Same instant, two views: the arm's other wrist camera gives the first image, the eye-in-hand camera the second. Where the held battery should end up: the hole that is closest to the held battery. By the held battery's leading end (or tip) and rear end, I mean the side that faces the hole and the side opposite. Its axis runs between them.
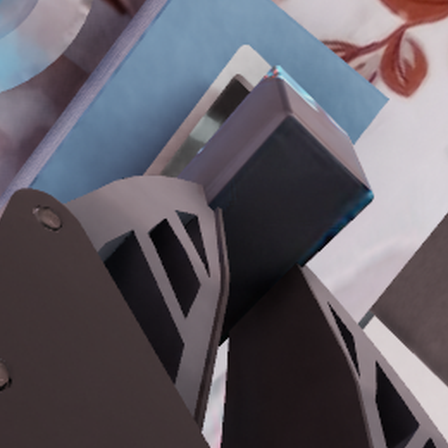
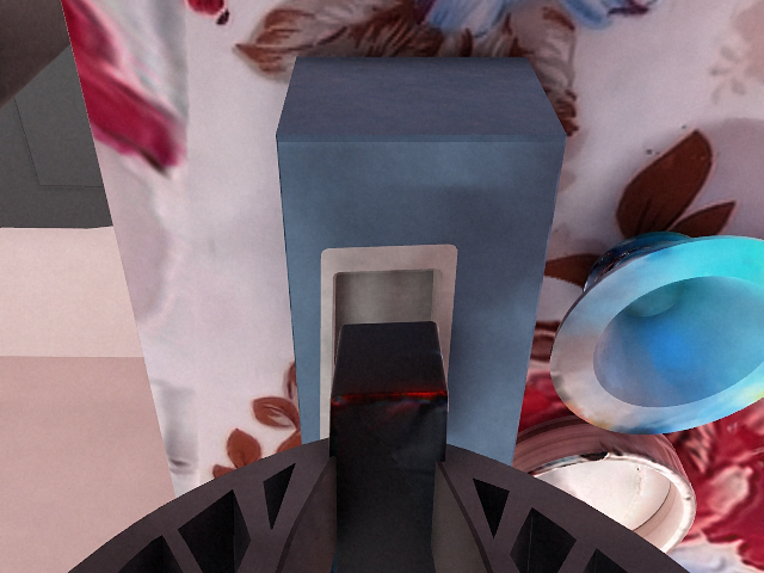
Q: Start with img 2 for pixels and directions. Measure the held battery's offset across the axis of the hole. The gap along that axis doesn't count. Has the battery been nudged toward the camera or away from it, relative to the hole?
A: Away from it
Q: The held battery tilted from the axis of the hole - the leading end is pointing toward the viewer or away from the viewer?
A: Away
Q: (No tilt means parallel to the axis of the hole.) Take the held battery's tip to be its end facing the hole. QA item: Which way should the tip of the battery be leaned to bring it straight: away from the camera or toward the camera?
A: The tip should be leaned 15° toward the camera.
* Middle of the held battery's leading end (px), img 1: (234, 186)
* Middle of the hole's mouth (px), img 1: (205, 203)
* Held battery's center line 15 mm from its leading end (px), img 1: (237, 224)
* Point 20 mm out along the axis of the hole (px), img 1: (225, 230)
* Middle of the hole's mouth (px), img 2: (381, 368)
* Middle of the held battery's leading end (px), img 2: (382, 427)
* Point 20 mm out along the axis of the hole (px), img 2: (382, 449)
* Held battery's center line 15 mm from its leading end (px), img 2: (382, 476)
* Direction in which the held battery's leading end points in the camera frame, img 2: [0.00, -0.35, 0.93]
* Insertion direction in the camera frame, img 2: [-0.01, -0.58, 0.81]
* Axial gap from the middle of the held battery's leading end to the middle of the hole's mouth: 9.3 mm
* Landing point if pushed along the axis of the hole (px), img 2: (382, 391)
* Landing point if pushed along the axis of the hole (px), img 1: (224, 176)
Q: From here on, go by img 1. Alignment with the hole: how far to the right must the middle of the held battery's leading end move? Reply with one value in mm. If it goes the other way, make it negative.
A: -3.6
